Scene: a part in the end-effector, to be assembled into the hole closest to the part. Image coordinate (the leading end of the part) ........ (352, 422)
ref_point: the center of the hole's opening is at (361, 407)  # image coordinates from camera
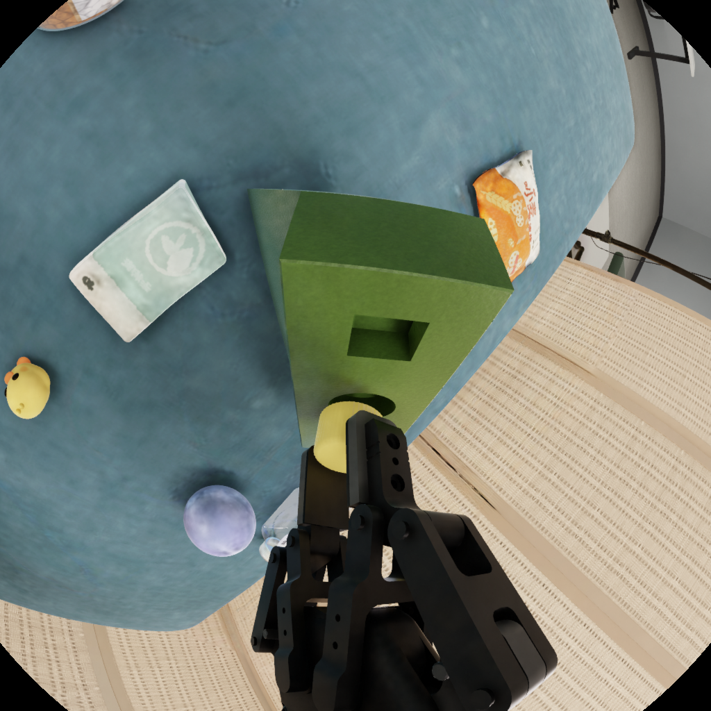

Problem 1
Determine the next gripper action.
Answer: Swing the part's back end 3 degrees to the right and 17 degrees further from the camera, pivoting on its leading end. Move the part 4.3 mm to the right and 3.1 mm nearer to the camera. Then guide it straight in.

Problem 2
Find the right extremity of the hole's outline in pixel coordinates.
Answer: (395, 408)

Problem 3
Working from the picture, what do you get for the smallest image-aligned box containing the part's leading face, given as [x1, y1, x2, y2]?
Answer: [319, 400, 384, 440]

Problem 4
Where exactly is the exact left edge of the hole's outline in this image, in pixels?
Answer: (328, 406)

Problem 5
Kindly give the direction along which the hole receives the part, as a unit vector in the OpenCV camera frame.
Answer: [0.03, -0.85, 0.53]

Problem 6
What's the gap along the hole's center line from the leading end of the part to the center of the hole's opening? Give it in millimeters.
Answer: 6.2 mm

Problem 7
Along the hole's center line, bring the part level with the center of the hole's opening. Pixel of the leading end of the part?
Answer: (352, 409)

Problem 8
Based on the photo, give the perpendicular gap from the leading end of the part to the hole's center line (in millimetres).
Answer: 5.3
